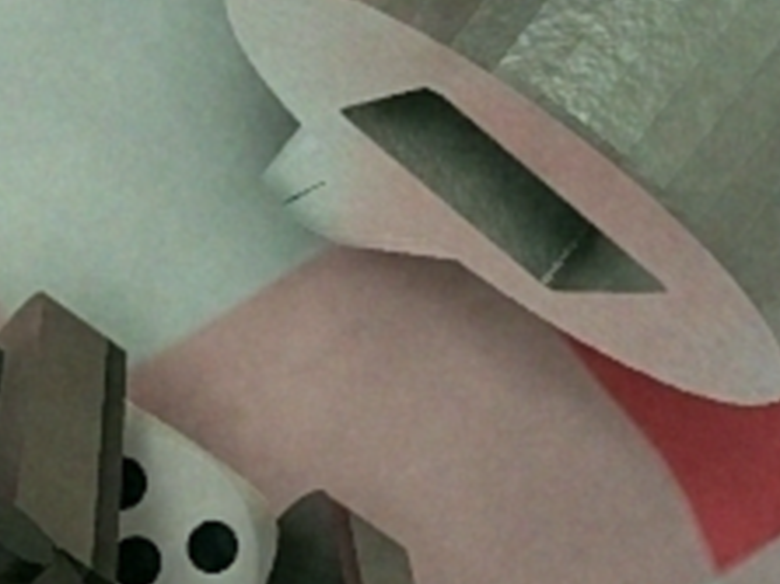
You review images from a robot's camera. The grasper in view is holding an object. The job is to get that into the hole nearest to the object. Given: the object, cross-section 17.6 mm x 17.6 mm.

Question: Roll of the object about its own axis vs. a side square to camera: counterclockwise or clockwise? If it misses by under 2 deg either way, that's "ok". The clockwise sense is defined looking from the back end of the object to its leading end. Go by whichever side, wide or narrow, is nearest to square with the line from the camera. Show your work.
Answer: Across its leading end, its midline runs from (68, 375) to (273, 518)
Square to the camera, that would run from (63, 377) to (280, 518)
So it's rolled about 14° clockwise
So: Clockwise
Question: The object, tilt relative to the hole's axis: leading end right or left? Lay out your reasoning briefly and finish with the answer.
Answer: Leading end at (171, 447)
10 mm back along its center line: (91, 570)
If it were straight, that would be at (81, 563)
The difference has a component of 12.1 px right
At about 14.75 px/mm, that's 12.1 / 14.75 = 0.8 mm
Its back end leans asin(0.8 / 10) = 5° that way, so its leading end points left
So: Left
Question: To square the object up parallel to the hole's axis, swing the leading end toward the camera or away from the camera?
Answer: Toward
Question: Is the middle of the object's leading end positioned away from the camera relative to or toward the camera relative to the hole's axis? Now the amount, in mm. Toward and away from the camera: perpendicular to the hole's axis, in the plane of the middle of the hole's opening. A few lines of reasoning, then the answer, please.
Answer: Leading end at (171, 447), hole at (495, 196)
Gap along the axis ≈ 23.6 mm
Pushed straight in, it lands at (385, 174)
Its miss has a component of 48.9 px away from the camera
Scale that way ≈ 3.67 px/mm
Offset = 48.9 / 3.67 = 13.3 mm
So: Away, 13.3 mm
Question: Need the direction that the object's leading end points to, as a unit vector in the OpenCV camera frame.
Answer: [0.55, -0.83, 0.06]
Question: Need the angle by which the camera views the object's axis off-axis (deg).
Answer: 82 deg
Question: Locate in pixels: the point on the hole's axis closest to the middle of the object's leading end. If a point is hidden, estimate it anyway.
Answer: (262, 494)
